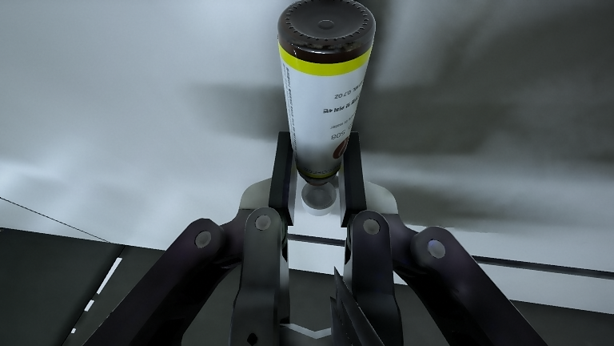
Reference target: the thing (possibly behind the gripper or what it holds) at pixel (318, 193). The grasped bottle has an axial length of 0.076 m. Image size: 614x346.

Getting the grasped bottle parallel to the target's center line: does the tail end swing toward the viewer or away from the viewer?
Away
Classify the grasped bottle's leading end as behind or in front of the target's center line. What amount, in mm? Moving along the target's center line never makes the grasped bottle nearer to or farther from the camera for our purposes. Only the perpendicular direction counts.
Behind, 2.3 mm
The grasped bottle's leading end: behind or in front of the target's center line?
Behind
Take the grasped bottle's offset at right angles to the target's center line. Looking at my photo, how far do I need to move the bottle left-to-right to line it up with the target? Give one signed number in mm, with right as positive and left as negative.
+1.8 mm
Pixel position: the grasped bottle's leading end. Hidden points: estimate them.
(317, 172)
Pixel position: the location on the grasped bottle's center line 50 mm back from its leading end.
(321, 103)
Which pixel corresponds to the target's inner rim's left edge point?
(304, 192)
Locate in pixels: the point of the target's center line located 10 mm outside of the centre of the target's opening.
(319, 184)
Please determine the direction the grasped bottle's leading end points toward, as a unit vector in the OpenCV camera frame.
[0.01, 0.48, 0.88]
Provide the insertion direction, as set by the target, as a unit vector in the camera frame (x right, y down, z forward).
[0.01, 0.59, 0.81]
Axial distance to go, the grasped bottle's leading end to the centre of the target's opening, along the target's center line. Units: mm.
18.2 mm
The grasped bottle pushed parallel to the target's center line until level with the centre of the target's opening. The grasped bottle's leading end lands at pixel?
(316, 190)
